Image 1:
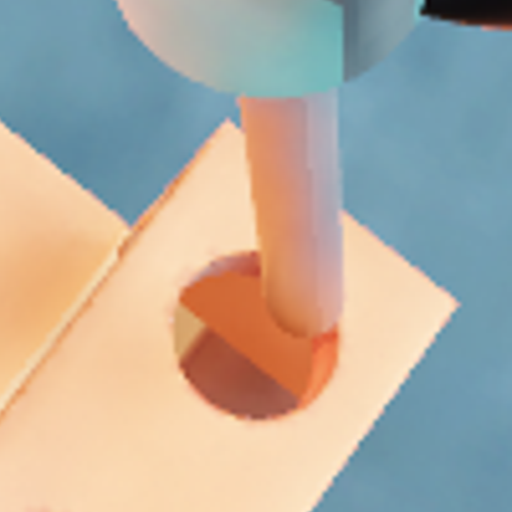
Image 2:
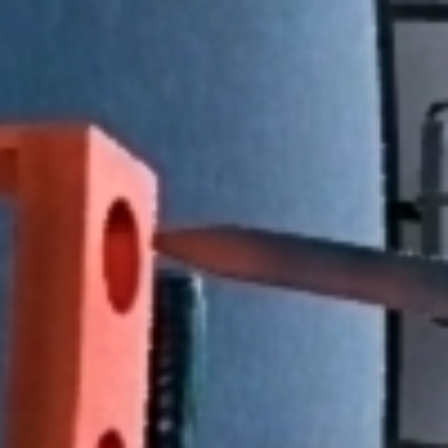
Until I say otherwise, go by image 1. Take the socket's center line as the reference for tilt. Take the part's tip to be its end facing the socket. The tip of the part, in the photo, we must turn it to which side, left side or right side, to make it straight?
left
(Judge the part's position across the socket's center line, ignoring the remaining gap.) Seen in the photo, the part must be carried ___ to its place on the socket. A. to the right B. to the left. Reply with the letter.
B
